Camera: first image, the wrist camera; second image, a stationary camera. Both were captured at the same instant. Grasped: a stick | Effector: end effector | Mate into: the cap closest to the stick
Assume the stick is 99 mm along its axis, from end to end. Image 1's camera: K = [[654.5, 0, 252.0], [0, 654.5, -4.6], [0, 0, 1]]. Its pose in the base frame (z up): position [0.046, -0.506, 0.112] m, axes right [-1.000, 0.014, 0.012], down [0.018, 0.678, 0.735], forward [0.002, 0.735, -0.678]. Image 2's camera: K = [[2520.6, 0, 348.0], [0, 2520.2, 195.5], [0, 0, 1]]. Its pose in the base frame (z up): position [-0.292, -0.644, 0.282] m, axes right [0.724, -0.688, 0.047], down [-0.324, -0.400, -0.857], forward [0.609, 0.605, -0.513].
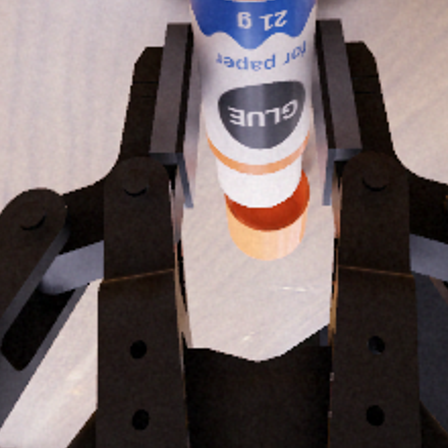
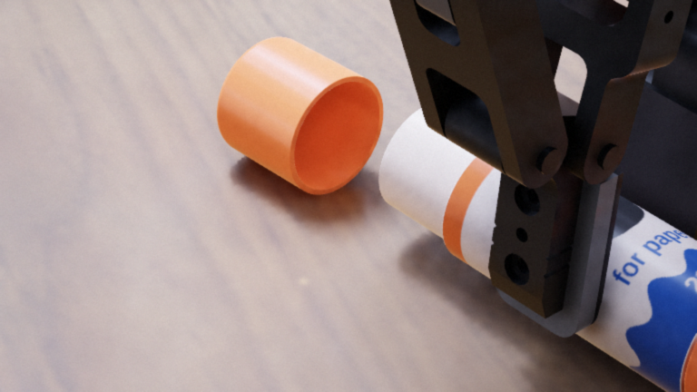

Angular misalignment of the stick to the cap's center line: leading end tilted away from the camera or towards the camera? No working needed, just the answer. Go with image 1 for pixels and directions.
Towards

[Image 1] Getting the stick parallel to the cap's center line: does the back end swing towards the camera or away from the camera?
Towards

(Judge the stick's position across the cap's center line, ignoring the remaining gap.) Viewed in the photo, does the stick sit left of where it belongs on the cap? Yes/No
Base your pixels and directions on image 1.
Yes

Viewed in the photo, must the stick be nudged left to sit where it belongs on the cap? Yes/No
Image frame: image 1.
No

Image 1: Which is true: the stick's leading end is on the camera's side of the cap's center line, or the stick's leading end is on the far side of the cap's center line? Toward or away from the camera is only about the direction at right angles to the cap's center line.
Camera's side

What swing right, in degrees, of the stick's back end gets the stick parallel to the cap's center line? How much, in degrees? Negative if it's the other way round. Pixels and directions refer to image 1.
1
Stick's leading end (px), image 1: [259, 169]
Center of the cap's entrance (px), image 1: [267, 189]
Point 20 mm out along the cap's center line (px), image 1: [267, 159]
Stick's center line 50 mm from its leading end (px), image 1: [255, 58]
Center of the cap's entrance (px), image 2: [337, 136]
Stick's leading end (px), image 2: [420, 154]
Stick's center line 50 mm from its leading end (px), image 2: [598, 264]
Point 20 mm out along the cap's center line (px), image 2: [402, 172]
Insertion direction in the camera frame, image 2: [-0.69, -0.40, 0.60]
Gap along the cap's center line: 22.4 mm
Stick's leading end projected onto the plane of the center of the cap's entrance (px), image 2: [346, 113]
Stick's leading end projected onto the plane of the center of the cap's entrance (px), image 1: [259, 203]
